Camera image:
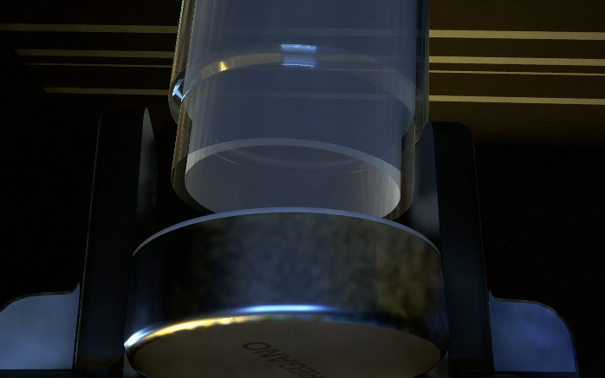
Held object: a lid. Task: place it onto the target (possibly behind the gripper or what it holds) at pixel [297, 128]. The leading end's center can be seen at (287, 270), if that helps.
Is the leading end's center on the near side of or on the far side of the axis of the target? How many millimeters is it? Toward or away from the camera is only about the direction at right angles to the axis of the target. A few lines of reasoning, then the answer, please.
Leading end at (287, 270), target at (297, 128)
Gap along the axis ≈ 27.4 mm
Pushed straight on, it lands at (300, 104)
Its miss has a component of 24.2 px to the near side
Scale that way ≈ 2.96 px/mm
Offset = 24.2 / 2.96 = 8.2 mm
Final answer: near side, 8.2 mm

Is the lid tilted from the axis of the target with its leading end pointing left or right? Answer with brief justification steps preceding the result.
Leading end at (287, 270)
10 mm back along its center line: (287, 338)
If it were straight, that would be at (282, 338)
The difference has a component of 5.6 px right
At about 7.18 px/mm, that's 5.6 / 7.18 = 0.8 mm
Its rear end leans asin(0.8 / 10) = 5° that way, so its leading end points left
Final answer: left

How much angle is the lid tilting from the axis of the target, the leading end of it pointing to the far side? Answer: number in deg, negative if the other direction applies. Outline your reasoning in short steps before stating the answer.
If it were straight, the lid would be seen about 73° from end-on
It's seen about 70° from end-on
Its rear end leans 73 - 70 = 3° to the near side, so its leading end points to the far side
Final answer: 3

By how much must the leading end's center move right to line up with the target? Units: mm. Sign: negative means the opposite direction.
-0.1
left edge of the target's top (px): (170, 117)
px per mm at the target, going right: 6.0
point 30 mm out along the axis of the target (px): (284, 302)
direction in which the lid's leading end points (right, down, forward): [-0.03, -0.91, 0.42]
